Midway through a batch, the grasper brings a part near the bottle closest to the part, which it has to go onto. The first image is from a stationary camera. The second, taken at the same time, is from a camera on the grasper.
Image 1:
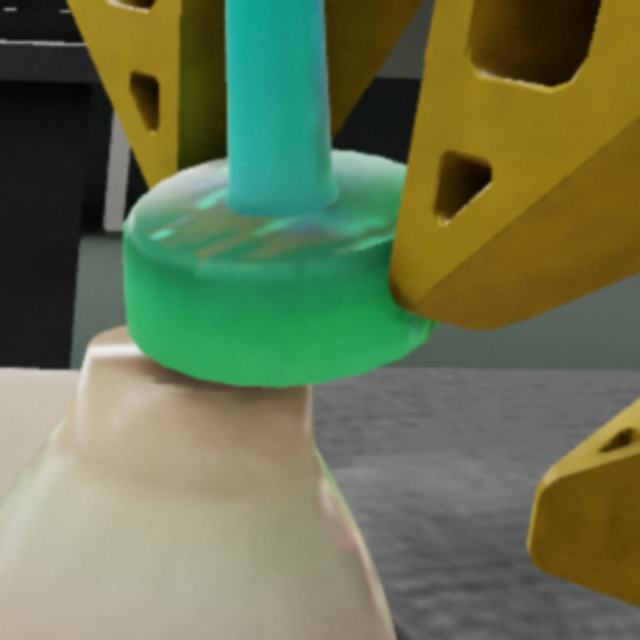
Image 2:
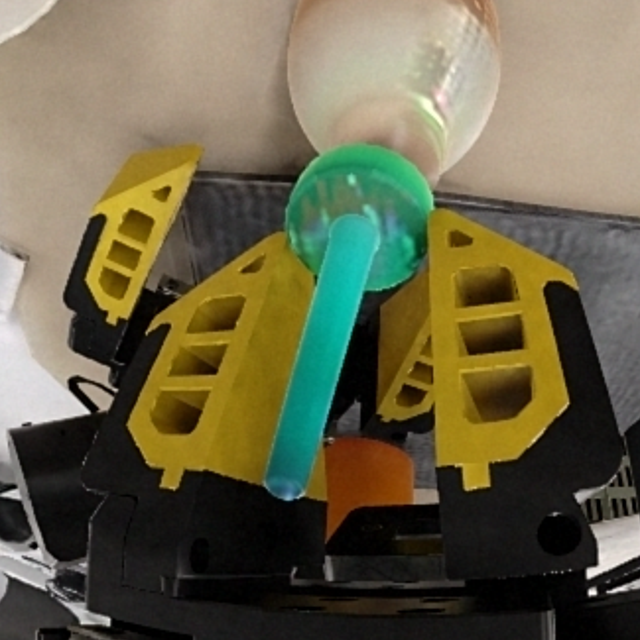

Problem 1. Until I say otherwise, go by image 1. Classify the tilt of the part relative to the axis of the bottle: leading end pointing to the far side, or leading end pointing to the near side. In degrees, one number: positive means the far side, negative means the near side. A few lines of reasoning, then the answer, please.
If it were straight, the part would be seen about 74° from end-on
It's seen about 64° from end-on
Its rear end leans 74 - 64 = 10° to the near side, so its leading end points to the far side
So: 10
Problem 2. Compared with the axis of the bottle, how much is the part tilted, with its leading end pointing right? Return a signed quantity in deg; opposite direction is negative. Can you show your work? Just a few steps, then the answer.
Leading end at (279, 316)
20 mm back along its center line: (281, 124)
If it were straight, that would be at (311, 114)
The difference has a component of 29.0 px left
At about 10.62 px/mm, that's 29.0 / 10.62 = 2.7 mm
Its rear end leans asin(2.7 / 20) = 8° that way, so its leading end points right
So: 8
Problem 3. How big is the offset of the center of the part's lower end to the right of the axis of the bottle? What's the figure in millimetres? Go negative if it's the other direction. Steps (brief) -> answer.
Leading end at (279, 316), bottle at (197, 355)
Gap along the axis ≈ 5.5 mm
Pushed straight on, it lands at (271, 366)
Its miss has a component of 74.8 px right
Scale that way ≈ 9.44 px/mm
Offset = 74.8 / 9.44 = 7.9 mm
So: 7.9
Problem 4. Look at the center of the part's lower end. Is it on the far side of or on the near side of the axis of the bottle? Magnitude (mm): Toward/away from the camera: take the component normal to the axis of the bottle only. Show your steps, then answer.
Image 1: leading end at (279, 316), bottle at (197, 355)
Image 2: leading end at (364, 207), bottle at (387, 171)
Let g be the gap along the axis, d the offset away from image 1's camera, and s the offset to the right in image 1
s ≈ 7.9 mm
In image 1 it looks 4.8 mm out along the axis: 0.95 g + 0.31 d - 0.01 s = 4.8
In image 2 it looks -4.8 mm across the axis (right is positive): 0.89 d - 0.46 s = -4.8
Solving: g = 5.6 mm, d = -1.3 mm
So: 1.3 mm to the near side
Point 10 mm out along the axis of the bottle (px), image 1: (209, 263)
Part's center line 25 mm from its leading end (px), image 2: (343, 270)
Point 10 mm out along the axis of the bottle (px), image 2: (385, 199)
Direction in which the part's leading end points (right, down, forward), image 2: [0.11, -0.50, 0.86]
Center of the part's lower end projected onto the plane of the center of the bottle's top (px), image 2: (365, 191)
